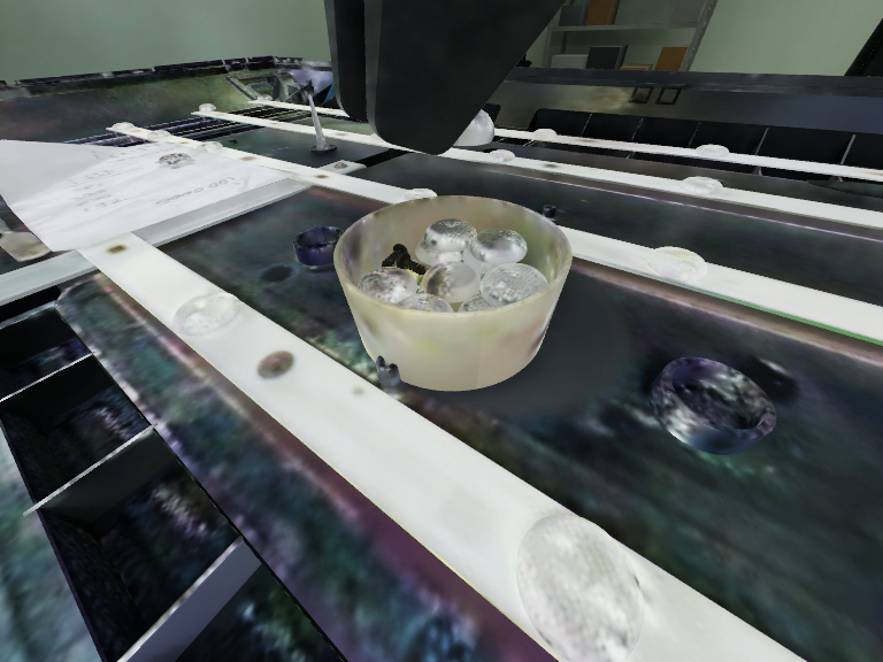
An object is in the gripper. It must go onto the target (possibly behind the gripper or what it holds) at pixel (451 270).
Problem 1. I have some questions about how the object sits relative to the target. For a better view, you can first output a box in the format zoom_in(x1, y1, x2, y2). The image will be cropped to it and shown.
zoom_in(280, 90, 570, 380)
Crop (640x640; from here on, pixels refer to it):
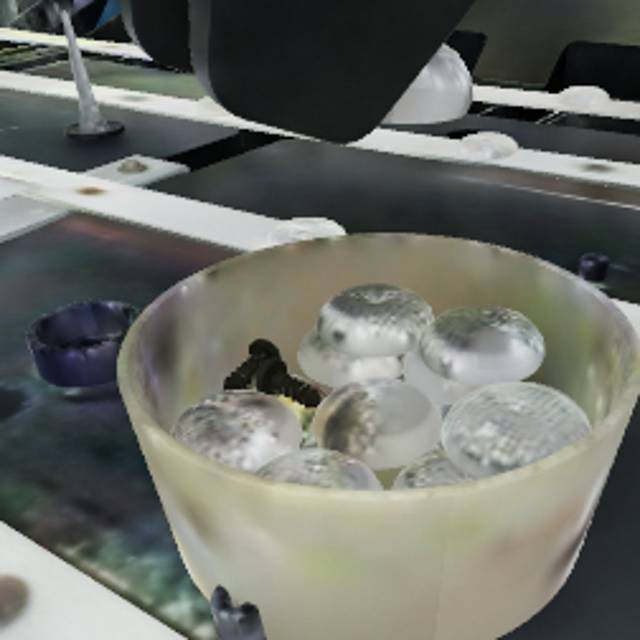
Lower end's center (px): (369,99)
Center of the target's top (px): (377,399)
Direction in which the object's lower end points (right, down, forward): [-0.07, 0.74, 0.67]
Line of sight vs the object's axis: 80°
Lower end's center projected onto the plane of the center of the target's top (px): (372,435)

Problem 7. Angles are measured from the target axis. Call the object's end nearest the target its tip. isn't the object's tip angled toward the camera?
yes

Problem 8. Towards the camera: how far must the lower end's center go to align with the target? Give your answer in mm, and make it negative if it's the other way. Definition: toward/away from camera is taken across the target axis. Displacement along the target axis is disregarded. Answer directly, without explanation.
-7.1

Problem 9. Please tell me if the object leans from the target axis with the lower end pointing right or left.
Left

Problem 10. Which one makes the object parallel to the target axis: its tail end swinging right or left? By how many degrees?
Left, 5°
